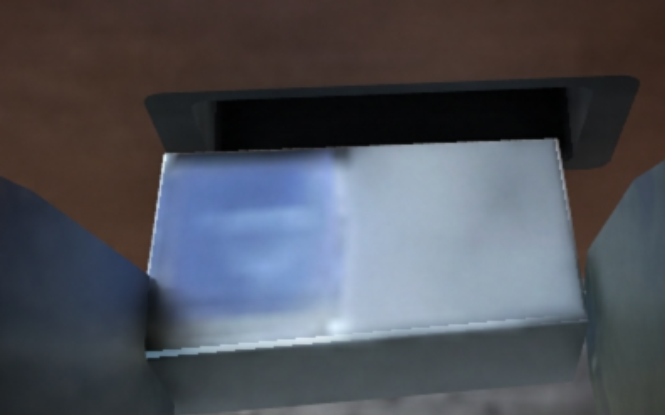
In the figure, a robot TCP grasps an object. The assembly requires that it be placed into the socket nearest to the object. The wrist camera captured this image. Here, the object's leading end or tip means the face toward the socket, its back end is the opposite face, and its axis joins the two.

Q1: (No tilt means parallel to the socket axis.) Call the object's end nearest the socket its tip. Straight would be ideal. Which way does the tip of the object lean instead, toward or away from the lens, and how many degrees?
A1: Away from the lens, 7°
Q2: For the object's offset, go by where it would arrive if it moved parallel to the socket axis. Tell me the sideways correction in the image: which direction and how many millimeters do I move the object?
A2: Right, 2.4 mm
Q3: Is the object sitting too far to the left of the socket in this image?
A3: Yes
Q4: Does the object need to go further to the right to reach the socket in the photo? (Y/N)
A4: Y
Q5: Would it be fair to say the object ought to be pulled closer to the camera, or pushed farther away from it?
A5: pushed
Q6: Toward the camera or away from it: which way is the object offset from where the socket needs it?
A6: Toward
